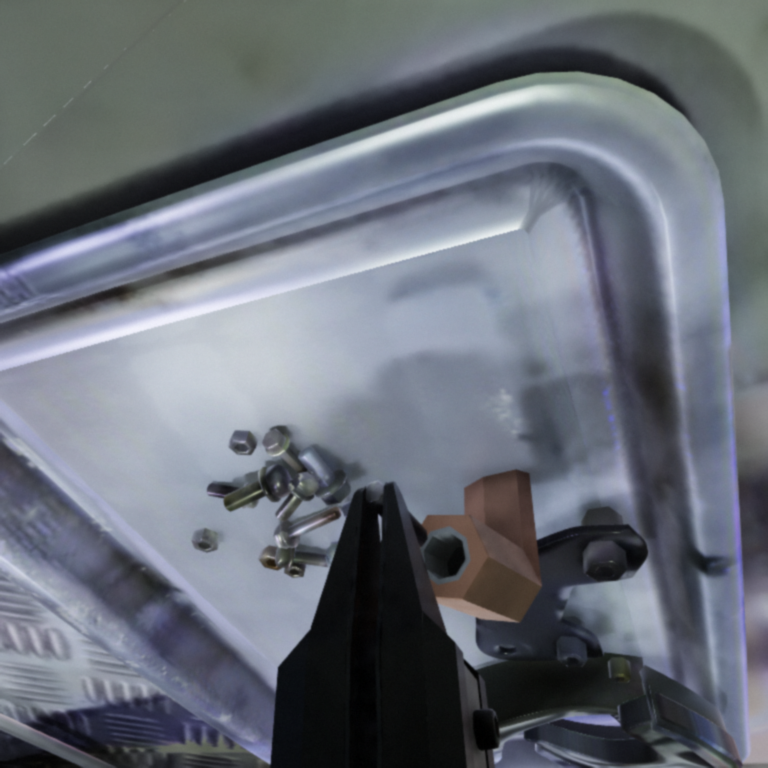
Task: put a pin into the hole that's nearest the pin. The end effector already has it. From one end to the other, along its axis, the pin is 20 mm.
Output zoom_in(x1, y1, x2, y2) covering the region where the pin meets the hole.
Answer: zoom_in(350, 480, 500, 630)
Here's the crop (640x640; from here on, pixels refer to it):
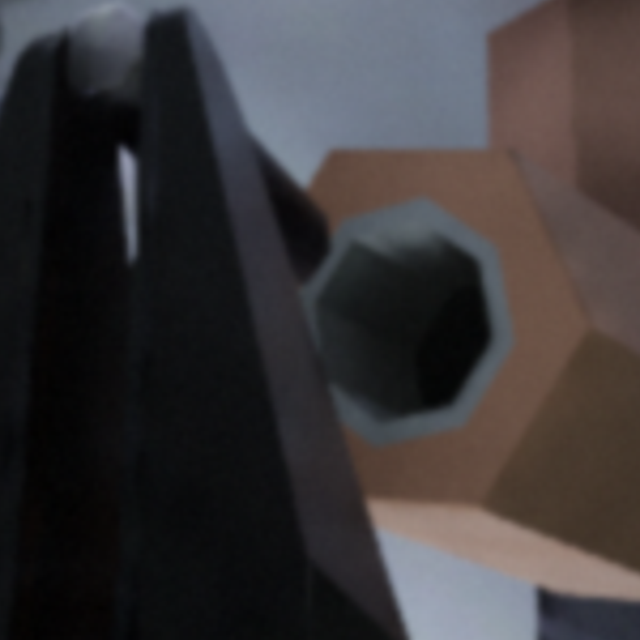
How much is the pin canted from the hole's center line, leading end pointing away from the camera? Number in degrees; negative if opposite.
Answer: -5
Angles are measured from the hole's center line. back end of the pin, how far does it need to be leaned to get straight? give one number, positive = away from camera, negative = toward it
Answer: -5°
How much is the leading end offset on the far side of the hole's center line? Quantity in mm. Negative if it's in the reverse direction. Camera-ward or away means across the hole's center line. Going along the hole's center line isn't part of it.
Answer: 4.5
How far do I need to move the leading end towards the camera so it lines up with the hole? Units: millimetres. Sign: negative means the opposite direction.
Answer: 4.5
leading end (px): (289, 247)
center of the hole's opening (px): (401, 320)
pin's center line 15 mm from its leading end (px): (149, 100)
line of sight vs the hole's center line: 28°
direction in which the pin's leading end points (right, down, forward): [0.45, 0.60, 0.66]
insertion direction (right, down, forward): [0.49, 0.41, 0.77]
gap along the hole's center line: 4.9 mm
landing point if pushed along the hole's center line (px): (334, 270)
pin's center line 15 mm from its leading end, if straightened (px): (135, 168)
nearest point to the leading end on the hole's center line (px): (357, 298)
